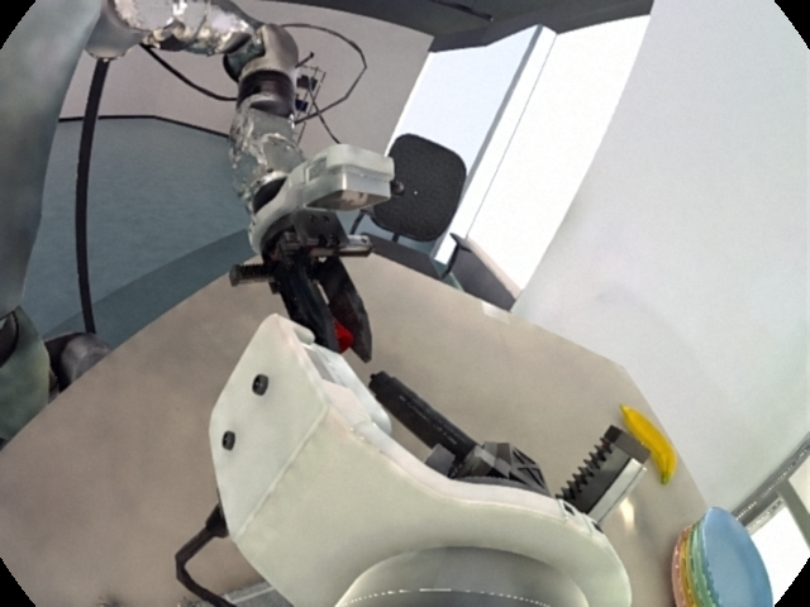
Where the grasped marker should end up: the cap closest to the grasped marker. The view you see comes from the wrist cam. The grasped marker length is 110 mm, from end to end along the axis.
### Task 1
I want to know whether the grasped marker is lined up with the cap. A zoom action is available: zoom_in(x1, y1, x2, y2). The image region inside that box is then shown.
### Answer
zoom_in(310, 290, 480, 460)
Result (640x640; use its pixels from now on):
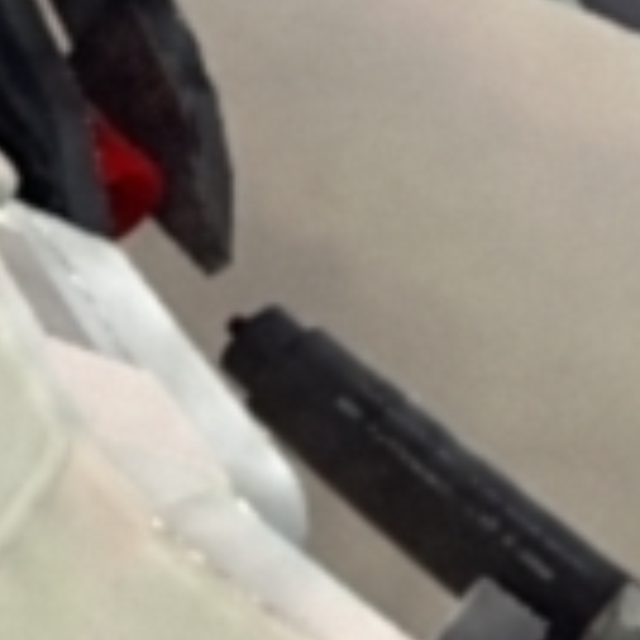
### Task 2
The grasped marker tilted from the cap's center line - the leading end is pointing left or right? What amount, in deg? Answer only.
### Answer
left, 4 degrees
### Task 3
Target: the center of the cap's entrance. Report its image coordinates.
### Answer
[118, 207]
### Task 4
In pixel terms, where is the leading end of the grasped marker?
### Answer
[229, 319]
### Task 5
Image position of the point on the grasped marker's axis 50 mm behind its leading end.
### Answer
[472, 529]
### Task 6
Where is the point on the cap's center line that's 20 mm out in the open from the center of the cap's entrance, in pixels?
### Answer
[190, 286]
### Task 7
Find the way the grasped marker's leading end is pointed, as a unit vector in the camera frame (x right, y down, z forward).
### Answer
[-0.72, -0.52, 0.46]
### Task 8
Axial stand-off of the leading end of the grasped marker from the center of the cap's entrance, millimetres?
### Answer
29.2 mm
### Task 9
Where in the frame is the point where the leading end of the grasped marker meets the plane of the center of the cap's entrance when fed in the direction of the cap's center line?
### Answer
[120, 201]
